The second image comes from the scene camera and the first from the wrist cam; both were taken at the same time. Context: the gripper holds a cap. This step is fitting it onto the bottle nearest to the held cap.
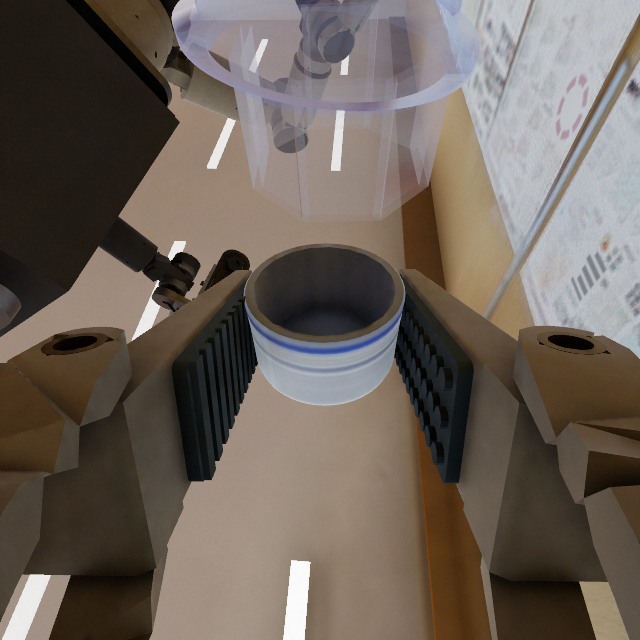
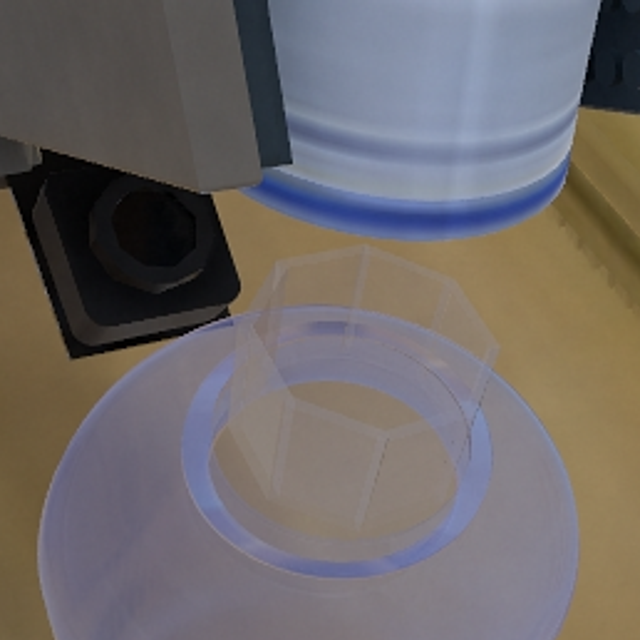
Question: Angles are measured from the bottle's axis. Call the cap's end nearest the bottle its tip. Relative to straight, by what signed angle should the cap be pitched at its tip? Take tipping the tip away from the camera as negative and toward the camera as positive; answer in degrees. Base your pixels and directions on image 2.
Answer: -8°
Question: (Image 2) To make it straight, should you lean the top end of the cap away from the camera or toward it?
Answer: toward
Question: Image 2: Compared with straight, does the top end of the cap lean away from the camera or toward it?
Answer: away
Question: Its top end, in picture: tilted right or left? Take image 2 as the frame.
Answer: left
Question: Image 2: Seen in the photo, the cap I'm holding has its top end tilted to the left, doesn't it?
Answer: Yes
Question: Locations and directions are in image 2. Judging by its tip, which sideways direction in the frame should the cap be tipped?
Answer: Left
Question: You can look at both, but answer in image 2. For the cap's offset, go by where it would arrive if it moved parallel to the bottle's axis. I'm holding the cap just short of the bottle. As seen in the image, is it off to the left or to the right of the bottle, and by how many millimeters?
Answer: To the left, 3.7 mm
